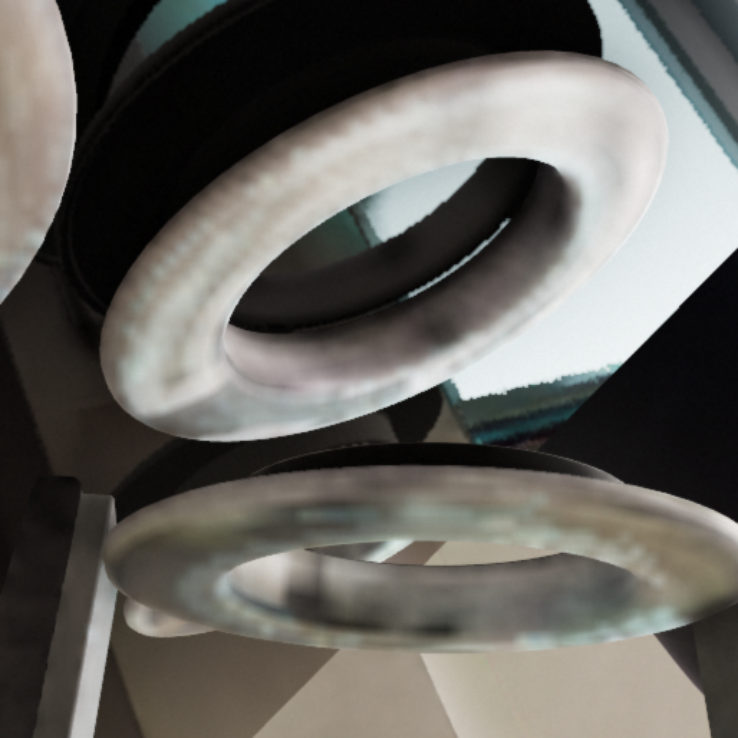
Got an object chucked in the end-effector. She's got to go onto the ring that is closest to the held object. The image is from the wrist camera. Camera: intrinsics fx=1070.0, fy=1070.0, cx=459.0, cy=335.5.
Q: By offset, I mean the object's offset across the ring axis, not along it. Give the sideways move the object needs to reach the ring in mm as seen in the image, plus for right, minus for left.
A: +8.5 mm
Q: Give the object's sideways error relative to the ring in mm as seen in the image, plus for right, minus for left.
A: -8.5 mm
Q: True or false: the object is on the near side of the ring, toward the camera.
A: False
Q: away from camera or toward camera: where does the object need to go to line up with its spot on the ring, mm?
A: toward camera, 5.7 mm
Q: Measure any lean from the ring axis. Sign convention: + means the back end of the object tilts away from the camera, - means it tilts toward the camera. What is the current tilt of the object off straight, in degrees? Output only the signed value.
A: -6
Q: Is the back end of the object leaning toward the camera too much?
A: Yes
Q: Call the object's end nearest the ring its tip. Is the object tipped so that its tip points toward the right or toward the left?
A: Its tip points toward the right.
